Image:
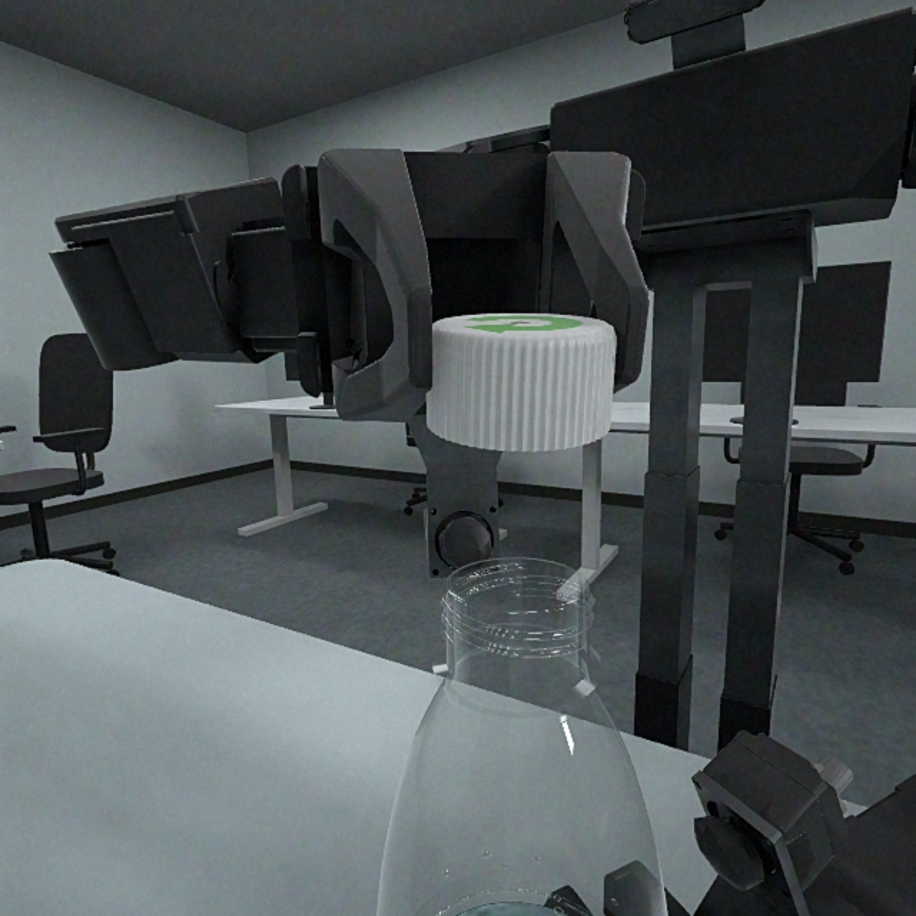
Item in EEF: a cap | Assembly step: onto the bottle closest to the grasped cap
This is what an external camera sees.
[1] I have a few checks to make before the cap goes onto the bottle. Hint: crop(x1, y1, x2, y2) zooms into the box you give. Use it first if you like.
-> crop(260, 310, 740, 790)
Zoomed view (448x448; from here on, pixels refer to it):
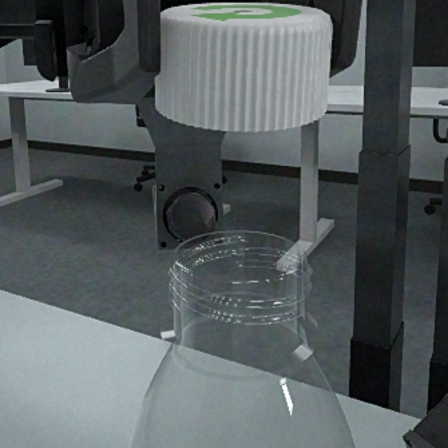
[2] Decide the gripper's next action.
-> Tilt the cap's top 10 degrees farther from the camera, pivoting on its lower end. Move the cap 2.6 mm farther from the camera. Then guide it straight on.
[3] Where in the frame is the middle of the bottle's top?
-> (238, 252)
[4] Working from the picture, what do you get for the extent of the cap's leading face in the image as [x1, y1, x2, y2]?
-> [155, 83, 326, 131]
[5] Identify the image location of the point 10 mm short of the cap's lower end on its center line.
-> (241, 50)
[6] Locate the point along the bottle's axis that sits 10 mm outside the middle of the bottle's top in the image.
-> (238, 205)
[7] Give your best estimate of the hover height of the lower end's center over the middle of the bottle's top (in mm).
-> 30.5
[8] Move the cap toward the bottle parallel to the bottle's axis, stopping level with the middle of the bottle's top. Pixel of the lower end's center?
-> (240, 258)
